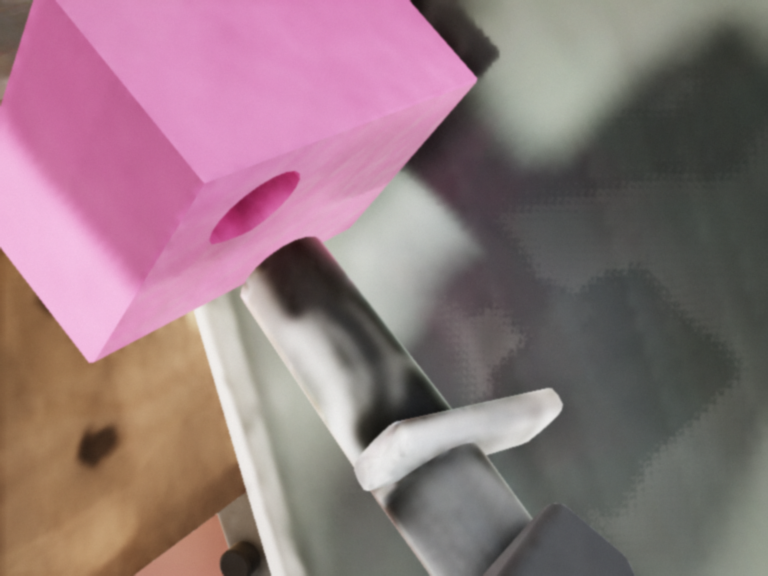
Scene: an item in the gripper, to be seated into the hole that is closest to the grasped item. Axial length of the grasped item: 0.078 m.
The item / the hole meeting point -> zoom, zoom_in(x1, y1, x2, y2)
zoom_in(110, 116, 570, 576)
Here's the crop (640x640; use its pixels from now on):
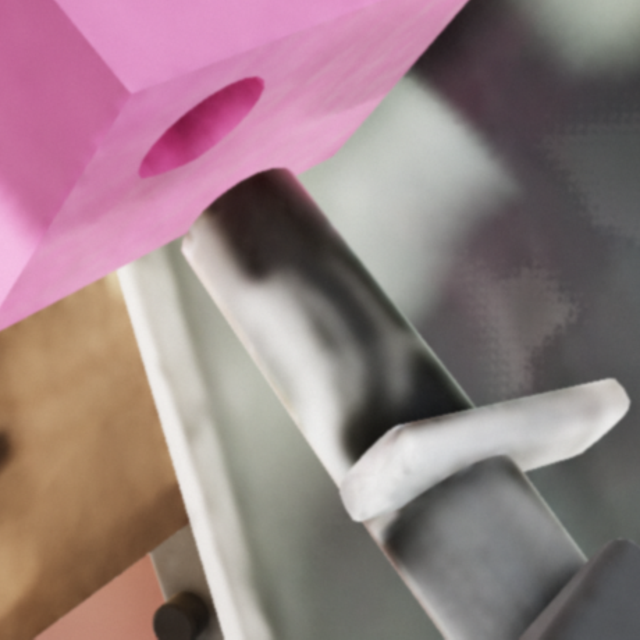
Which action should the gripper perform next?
Tilt the item's back end 2 deg to the right and 12 deg away from the viewer, pivoting on its leading end. Move the item 3.1 mm to the right. Then guide it straight in.
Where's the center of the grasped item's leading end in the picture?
(237,212)
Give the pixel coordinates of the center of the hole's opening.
(202,129)
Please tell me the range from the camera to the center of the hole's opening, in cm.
13.7 cm
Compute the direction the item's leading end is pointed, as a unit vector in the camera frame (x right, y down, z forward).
[-0.59, -0.75, 0.31]
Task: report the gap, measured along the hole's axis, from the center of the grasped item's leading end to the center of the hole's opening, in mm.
10.8 mm
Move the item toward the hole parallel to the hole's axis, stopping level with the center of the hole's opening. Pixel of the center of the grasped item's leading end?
(182,144)
